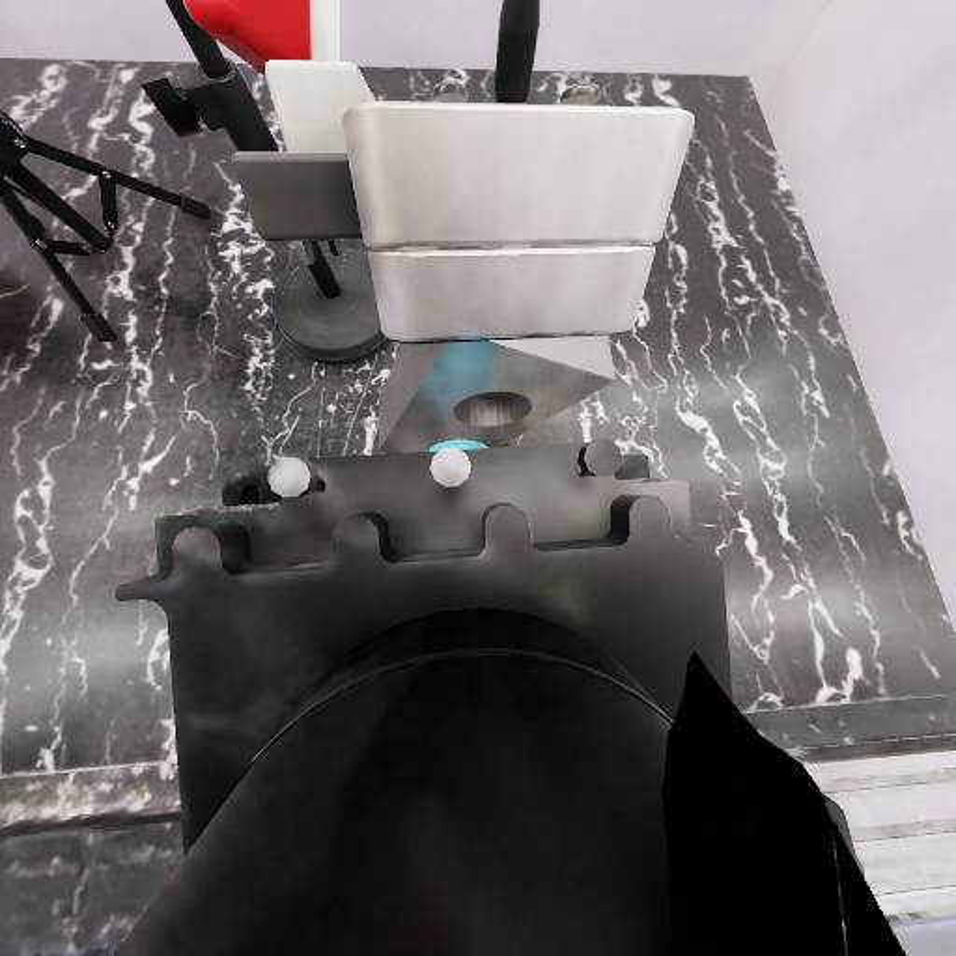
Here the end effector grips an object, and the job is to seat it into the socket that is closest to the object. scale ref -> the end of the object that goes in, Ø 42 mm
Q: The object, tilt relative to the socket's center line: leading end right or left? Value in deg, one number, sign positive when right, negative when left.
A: -1
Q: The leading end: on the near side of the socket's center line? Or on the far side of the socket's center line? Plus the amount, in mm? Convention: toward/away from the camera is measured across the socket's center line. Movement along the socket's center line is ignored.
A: Hard to tell from this view: probably between 4.0 mm to the near side and 6.0 mm to the far side. A closer look or another angle would help.
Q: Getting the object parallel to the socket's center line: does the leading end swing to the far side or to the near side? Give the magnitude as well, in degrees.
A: 8° to the near side
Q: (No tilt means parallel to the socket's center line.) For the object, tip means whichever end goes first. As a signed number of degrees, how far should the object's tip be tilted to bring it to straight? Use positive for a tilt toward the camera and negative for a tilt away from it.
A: +8°
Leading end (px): (458,452)
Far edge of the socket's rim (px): (491,426)
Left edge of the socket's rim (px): (453,413)
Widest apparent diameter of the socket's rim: 79 px
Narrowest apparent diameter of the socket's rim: 34 px
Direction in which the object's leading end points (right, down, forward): [-0.07, -0.94, 0.35]
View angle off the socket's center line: 65°
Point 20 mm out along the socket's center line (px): (495,445)
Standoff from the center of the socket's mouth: 21.4 mm
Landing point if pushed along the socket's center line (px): (456,415)
